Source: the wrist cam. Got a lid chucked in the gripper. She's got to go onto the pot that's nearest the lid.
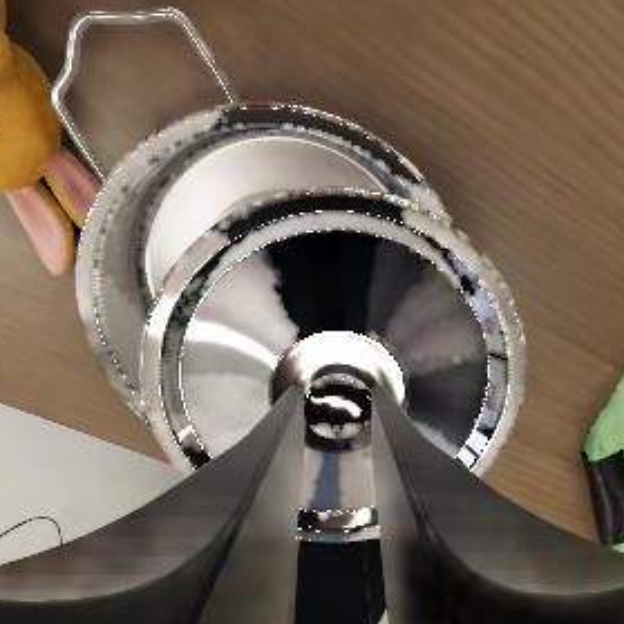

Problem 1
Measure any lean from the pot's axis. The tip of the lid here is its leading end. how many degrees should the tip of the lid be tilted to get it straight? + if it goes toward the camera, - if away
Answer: +5°

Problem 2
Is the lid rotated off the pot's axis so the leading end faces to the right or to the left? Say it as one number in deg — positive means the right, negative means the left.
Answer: 0

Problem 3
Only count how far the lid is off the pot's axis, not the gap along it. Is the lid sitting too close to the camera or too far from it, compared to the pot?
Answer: Too far

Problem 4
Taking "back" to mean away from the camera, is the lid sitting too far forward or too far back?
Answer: too far back
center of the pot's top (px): (278, 323)
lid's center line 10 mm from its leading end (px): (338, 405)
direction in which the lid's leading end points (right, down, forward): [-0.06, -0.47, 0.88]
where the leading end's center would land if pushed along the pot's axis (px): (336, 374)
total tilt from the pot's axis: 5°
